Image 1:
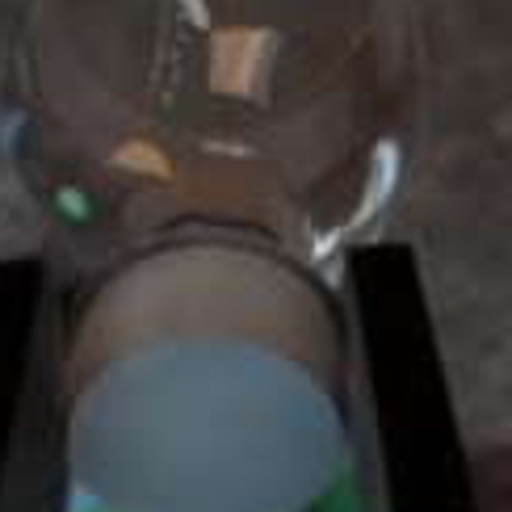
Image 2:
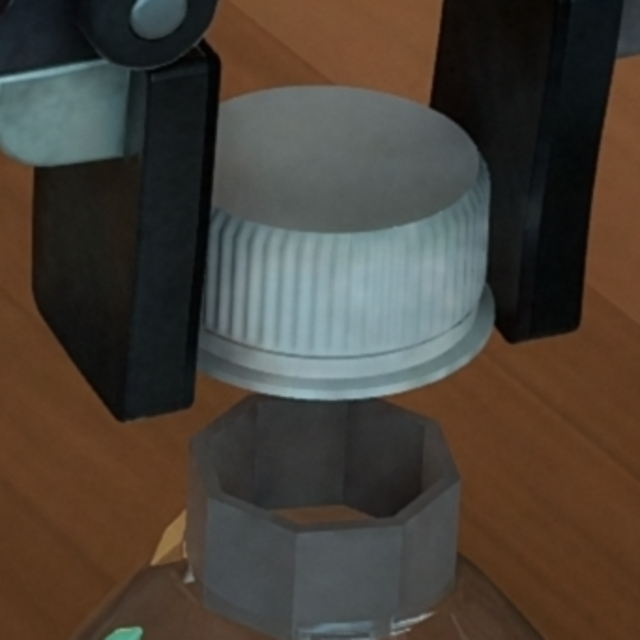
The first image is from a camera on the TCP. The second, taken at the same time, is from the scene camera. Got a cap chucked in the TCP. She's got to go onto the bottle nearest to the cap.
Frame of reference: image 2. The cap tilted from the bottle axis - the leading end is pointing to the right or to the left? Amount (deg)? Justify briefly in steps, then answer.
Leading end at [320, 312]
10 mm back along its center line: [324, 213]
If it were straight, that would be at [325, 215]
The difference has a component of 1.2 px to the left
At about 11.45 px/mm, that's 1.2 / 11.45 = 0.1 mm
Its tail end leans asin(0.1 / 10) = 1° that way, so its leading end points to the right
Final answer: 1° right
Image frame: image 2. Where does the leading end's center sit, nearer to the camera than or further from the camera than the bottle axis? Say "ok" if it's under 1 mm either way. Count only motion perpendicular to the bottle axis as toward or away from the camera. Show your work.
Image 2: leading end at [320, 312], bottle at [324, 458]
Image 1: leading end at [208, 347], bottle at [209, 296]
Let g be the gap along the axis, d the offset away from image 2's camera, and s the offset to the right in image 2
s ≈ -1.0 mm
In image 2 it looks 12.8 mm out along the axis: 0.84 g + 0.54 d = 12.8
In image 1 it looks 5.5 mm out along the axis: 0.6 g - 0.75 d + 0.26 s = 5.5
Solving: g = 13.3 mm, d = 3.0 mm
Final answer: further
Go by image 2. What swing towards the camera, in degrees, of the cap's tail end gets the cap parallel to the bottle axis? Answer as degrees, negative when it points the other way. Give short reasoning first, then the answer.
If it were straight, the cap would be seen about 58° from end-on
It's seen about 60° from end-on
Its tail end leans 60 - 58 = 2° further from the camera, so its leading end points nearer to the camera
Final answer: +2
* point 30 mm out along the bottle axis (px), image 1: [203, 481]
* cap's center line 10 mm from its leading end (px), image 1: [206, 408]
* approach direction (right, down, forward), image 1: [-0.01, -0.65, 0.76]
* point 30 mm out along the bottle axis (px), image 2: [339, 167]
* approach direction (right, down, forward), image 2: [-0.04, 0.87, 0.50]
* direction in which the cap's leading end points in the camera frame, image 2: [-0.03, 0.88, 0.48]
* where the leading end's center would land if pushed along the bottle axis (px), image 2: [314, 439]
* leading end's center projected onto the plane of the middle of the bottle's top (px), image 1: [210, 274]
